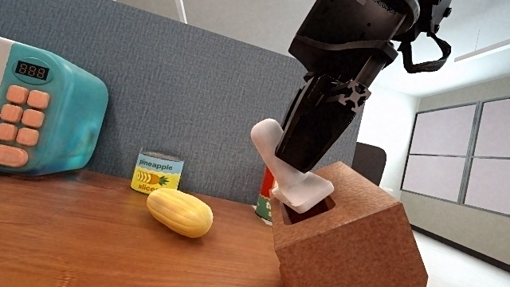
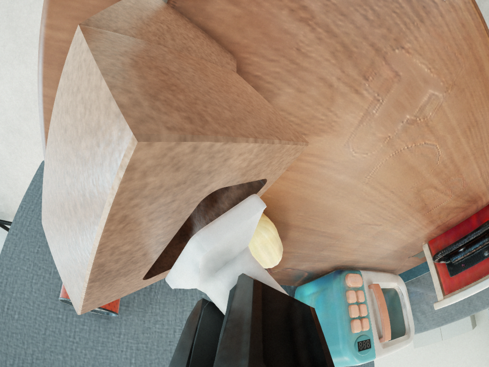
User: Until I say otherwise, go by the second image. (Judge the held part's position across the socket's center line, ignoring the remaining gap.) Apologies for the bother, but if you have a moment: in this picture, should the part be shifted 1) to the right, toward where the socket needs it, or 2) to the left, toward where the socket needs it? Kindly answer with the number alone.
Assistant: 1
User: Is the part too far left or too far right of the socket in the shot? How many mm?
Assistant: Left, 0.8 mm
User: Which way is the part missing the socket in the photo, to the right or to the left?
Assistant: It's missing it to the left.
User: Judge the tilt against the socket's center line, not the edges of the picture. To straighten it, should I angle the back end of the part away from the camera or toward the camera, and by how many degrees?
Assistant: Toward the camera, 5 degrees
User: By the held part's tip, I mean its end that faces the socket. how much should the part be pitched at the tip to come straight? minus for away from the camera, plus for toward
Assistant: -5°
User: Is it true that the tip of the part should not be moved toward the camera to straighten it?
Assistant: Yes
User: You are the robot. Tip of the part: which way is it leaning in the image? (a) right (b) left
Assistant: b
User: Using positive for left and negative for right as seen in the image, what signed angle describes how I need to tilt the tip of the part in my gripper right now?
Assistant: -4°
